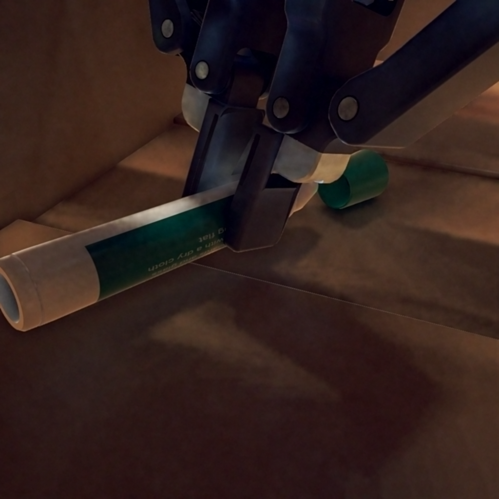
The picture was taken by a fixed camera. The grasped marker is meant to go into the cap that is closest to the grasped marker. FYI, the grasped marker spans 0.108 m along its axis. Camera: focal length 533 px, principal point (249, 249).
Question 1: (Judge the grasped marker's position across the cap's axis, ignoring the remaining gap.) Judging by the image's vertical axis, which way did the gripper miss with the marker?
Up
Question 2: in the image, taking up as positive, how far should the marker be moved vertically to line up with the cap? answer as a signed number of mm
-4.9 mm
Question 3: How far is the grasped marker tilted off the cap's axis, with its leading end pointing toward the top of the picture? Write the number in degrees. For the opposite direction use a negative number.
-1
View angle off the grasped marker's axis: 42°
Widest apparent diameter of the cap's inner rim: 40 px
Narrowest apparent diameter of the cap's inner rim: 31 px
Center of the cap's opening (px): (333, 188)
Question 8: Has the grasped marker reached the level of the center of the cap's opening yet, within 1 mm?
No
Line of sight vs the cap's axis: 39°
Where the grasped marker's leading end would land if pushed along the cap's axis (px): (328, 175)
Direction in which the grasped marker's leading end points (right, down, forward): [0.70, -0.32, 0.64]
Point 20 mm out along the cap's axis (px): (299, 202)
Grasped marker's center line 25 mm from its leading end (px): (260, 201)
